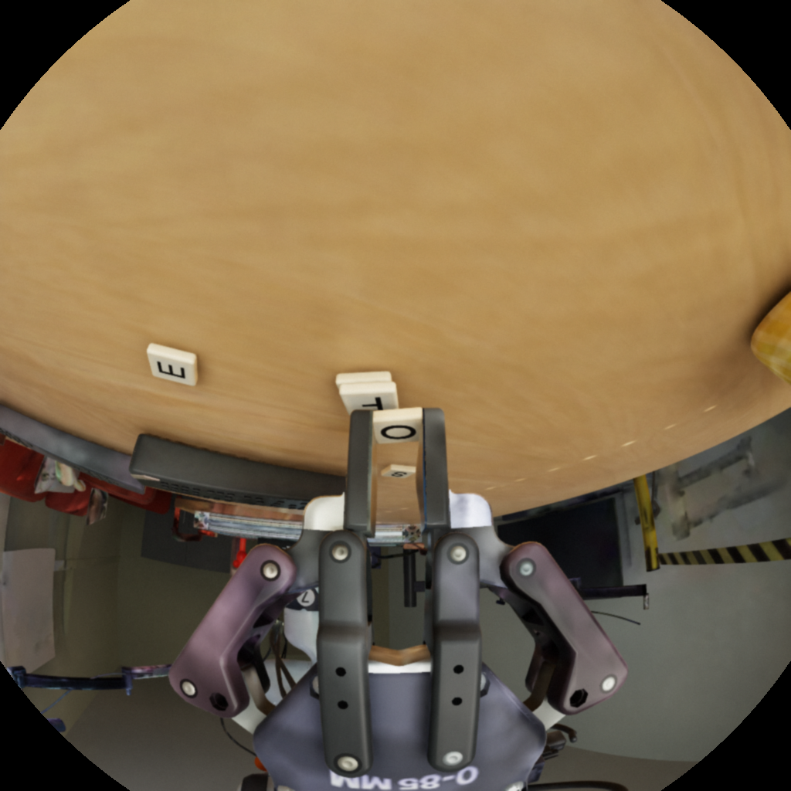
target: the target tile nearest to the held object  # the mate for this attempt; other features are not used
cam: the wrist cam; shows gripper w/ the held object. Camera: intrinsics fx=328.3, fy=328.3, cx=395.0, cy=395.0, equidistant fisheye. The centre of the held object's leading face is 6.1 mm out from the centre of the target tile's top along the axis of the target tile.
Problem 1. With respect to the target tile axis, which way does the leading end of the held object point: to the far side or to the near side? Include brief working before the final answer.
Leading end at [398, 421]
10 mm back along its center line: [398, 448]
If it were straight, that would be at [398, 449]
The difference has a component of 0.6 px to the near side
At about 0.99 px/mm, that's 0.6 / 0.99 = 0.6 mm
Its back end leans asin(0.6 / 10) = 3° that way, so its leading end points to the far side
Final answer: Far side
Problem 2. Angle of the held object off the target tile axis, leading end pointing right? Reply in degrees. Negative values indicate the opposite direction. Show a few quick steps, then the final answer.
Leading end at [398, 421]
10 mm back along its center line: [398, 448]
If it were straight, that would be at [398, 449]
The difference has a component of 0.3 px left
At about 3.09 px/mm, that's 0.3 / 3.09 = 0.1 mm
Its back end leans asin(0.1 / 10) = 1° that way, so its leading end points right
Final answer: +1
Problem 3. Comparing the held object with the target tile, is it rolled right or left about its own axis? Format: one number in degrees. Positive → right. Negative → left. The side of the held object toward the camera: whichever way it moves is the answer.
-6
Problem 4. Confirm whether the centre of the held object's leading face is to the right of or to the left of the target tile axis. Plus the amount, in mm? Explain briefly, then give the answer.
Leading end at [398, 421], target tile at [370, 405]
Gap along the axis ≈ 6.1 mm
Pushed straight on, it lands at [397, 405]
Its miss has a component of 27.5 px right
Scale that way ≈ 2.9 px/mm
Offset = 27.5 / 2.9 = 9.5 mm
Final answer: 9.5 mm right
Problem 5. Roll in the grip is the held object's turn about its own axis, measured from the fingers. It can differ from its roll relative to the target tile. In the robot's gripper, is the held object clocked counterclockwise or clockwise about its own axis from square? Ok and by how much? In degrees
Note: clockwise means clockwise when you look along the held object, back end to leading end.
10 deg counterclockwise
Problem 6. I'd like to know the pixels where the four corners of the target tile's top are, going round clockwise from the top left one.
[337, 393], [396, 391], [399, 415], [348, 417]
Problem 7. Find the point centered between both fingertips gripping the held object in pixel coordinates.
[398, 422]
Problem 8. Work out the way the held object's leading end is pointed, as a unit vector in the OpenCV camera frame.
[0.00, -0.85, 0.52]
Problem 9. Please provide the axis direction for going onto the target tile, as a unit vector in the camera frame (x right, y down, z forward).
[-0.01, -0.88, 0.47]
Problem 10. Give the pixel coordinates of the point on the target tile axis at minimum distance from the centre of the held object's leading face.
[369, 421]
